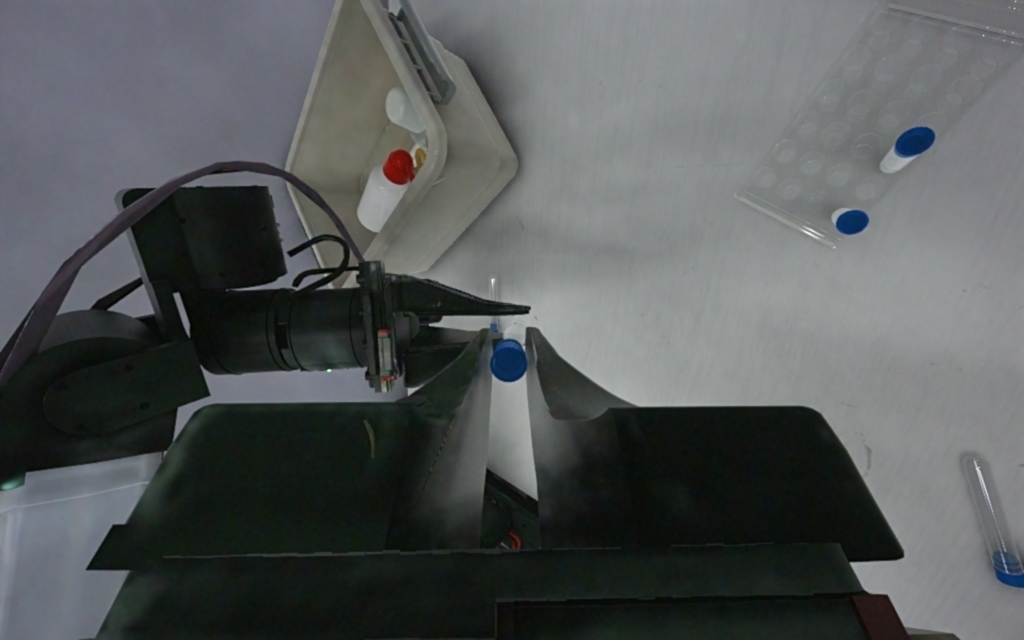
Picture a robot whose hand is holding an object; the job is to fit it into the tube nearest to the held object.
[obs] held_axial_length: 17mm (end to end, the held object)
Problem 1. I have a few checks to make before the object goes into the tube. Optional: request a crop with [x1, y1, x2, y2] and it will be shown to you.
[490, 300, 590, 400]
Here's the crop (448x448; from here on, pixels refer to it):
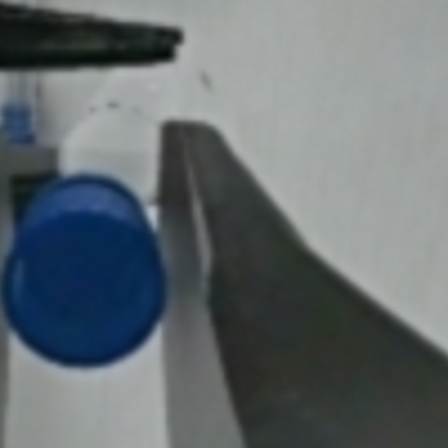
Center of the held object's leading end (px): (86, 229)
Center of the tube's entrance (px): (114, 160)
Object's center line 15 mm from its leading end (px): (83, 283)
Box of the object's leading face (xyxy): [24, 168, 149, 289]
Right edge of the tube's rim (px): (166, 160)
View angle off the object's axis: 17 deg
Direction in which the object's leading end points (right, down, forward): [0.01, -0.20, 0.98]
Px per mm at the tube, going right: 9.1
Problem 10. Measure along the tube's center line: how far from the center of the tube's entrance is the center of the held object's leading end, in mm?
Can't tell exactly when looking along the axis: probably 24 to 43 mm. A side view would settle it.
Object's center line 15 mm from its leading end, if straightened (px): (70, 265)
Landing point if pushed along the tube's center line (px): (113, 168)
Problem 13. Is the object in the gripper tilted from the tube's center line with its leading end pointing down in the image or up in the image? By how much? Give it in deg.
Up, 6 deg
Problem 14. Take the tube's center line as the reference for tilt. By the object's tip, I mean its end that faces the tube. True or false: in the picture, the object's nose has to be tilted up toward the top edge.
False
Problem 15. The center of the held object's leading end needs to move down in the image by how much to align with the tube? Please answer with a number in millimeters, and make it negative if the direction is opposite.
-0.9
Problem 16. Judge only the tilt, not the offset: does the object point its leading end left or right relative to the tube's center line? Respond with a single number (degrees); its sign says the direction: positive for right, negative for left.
-4
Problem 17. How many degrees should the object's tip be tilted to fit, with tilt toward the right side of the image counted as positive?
4°
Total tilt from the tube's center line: 7 deg
